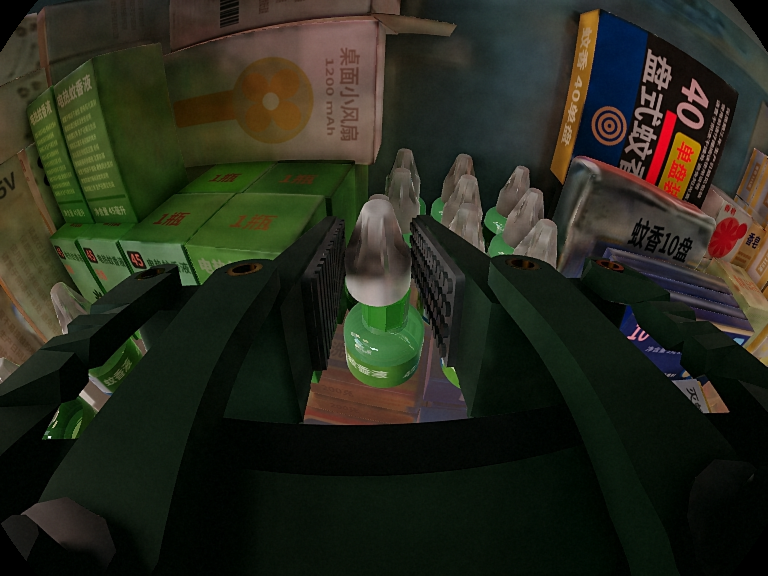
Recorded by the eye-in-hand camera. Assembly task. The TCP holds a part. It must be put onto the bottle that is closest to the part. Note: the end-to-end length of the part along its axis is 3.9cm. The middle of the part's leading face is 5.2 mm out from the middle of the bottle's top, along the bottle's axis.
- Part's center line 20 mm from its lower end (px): (378, 246)
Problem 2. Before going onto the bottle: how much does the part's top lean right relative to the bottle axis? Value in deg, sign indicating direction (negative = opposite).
-1
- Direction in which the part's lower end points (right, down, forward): [-0.01, 0.60, 0.80]
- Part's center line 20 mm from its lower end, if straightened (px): (379, 240)
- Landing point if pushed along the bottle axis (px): (378, 289)
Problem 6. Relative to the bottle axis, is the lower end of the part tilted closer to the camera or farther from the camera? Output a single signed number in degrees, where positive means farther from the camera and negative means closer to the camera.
10
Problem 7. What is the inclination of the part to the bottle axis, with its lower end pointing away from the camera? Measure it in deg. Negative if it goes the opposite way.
10
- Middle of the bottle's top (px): (386, 289)
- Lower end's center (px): (378, 280)
